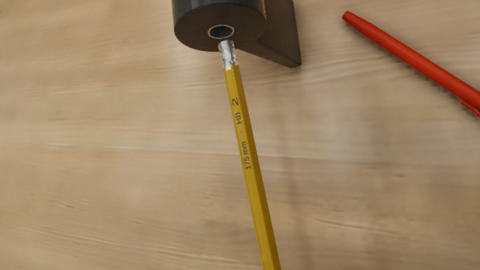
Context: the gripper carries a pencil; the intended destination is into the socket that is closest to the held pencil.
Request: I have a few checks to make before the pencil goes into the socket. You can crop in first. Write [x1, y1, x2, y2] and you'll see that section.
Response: [160, 0, 280, 120]
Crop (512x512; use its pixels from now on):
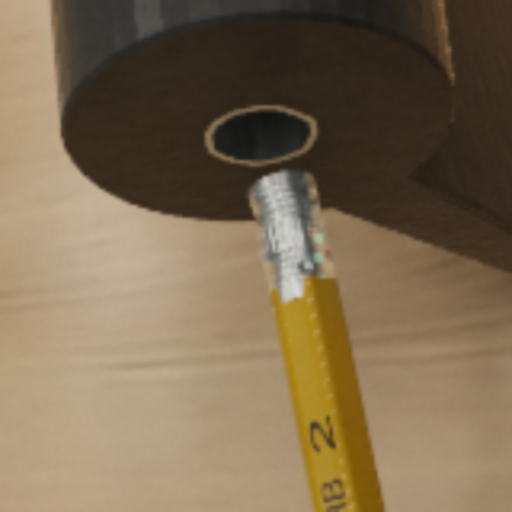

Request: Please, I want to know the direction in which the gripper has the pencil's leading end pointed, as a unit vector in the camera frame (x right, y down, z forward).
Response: [-0.20, -0.97, 0.13]

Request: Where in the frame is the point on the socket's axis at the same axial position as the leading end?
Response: [269, 211]

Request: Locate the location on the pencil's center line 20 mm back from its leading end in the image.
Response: [316, 358]

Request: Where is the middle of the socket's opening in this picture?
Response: [261, 136]

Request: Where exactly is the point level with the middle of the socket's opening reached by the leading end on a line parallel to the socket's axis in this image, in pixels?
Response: [273, 110]

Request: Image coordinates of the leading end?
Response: [281, 187]

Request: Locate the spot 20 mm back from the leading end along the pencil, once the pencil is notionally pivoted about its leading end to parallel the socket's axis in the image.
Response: [300, 361]

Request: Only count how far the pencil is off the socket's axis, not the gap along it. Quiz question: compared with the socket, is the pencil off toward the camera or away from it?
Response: Toward it

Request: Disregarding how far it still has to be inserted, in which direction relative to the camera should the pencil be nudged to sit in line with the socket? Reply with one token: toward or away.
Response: away

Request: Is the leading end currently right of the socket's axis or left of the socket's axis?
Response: right

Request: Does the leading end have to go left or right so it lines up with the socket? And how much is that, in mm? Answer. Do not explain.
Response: 2 mm left

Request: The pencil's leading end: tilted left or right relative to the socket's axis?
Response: left

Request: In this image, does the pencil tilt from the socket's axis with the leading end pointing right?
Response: no

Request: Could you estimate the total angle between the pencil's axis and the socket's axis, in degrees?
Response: 5
